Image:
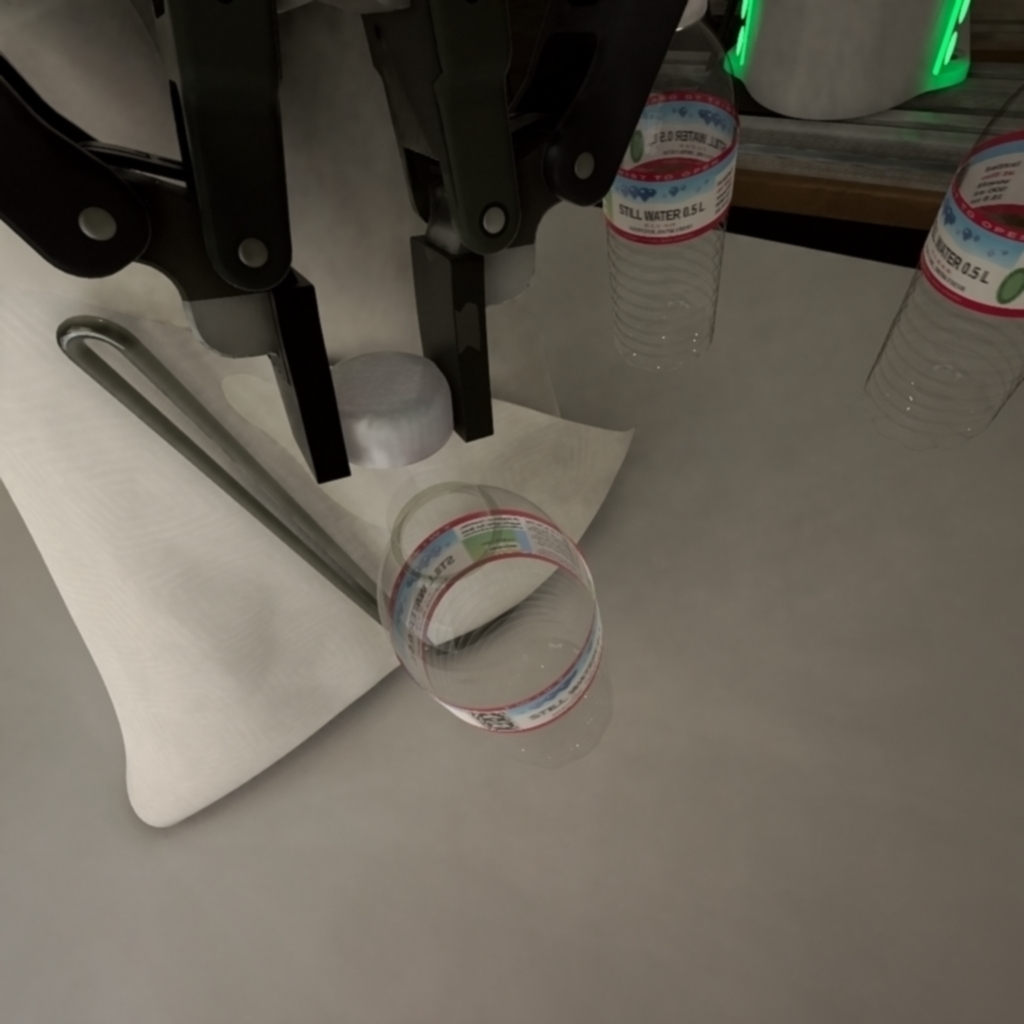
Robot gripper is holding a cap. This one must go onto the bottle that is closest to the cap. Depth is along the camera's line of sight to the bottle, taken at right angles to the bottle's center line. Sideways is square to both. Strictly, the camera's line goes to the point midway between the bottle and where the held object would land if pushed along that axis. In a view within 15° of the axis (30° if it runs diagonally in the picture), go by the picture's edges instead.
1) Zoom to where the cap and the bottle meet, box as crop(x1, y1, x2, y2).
crop(230, 310, 520, 600)
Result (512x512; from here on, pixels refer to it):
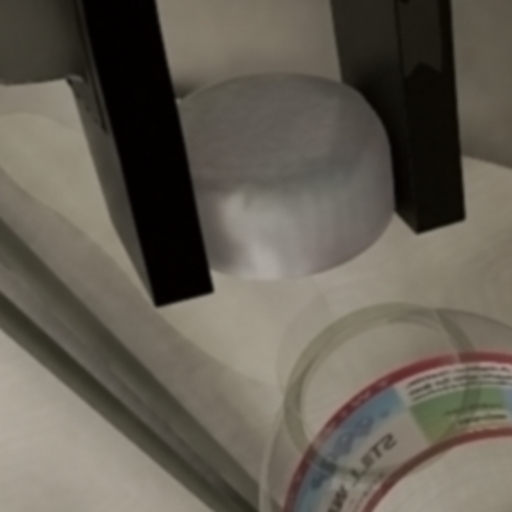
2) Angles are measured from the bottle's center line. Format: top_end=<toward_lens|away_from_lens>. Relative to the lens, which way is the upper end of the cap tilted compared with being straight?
top_end=away_from_lens
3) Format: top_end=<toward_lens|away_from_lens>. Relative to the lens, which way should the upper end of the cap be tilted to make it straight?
top_end=toward_lens
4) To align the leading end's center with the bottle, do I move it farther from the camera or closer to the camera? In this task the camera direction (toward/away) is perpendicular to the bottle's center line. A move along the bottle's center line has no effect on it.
Closer
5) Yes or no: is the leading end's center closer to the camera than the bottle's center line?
No
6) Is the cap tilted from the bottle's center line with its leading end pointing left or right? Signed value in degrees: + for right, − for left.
-18.3
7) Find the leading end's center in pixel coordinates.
[281, 208]
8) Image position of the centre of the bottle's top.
[358, 350]
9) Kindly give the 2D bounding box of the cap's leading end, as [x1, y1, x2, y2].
[164, 144, 394, 282]
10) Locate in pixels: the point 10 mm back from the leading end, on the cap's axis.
[271, 140]
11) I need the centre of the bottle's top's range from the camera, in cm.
14.2 cm
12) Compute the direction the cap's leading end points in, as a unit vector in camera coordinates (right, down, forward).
[-0.03, 0.71, 0.70]
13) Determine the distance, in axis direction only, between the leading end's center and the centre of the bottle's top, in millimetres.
14 mm
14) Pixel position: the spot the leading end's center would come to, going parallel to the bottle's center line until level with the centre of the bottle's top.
[317, 270]
